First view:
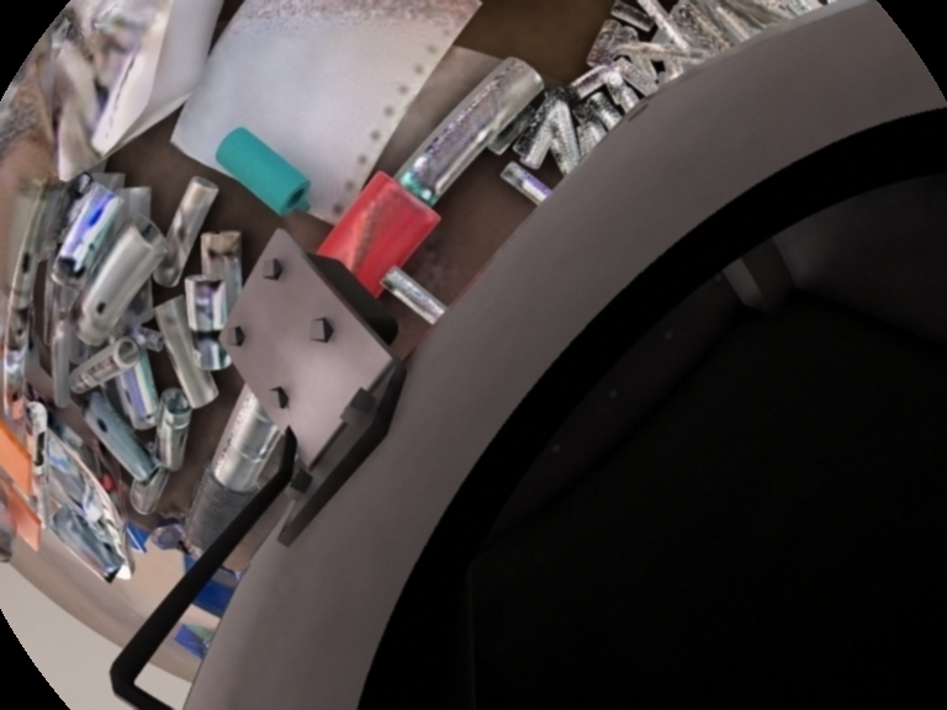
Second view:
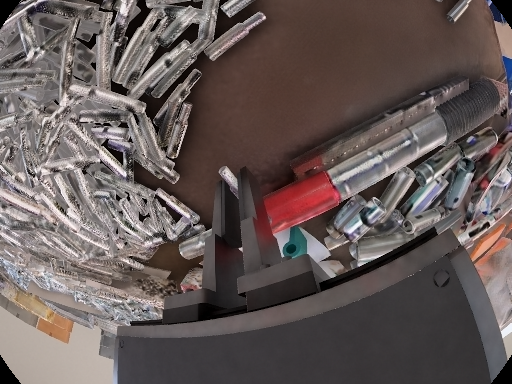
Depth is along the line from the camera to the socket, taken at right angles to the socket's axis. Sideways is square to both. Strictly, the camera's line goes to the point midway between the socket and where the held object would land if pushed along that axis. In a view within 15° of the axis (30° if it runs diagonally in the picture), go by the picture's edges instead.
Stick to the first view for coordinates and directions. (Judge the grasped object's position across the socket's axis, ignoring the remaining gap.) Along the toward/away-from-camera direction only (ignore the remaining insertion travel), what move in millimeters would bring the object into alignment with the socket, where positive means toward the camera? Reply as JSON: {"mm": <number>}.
{"mm": -2.2}
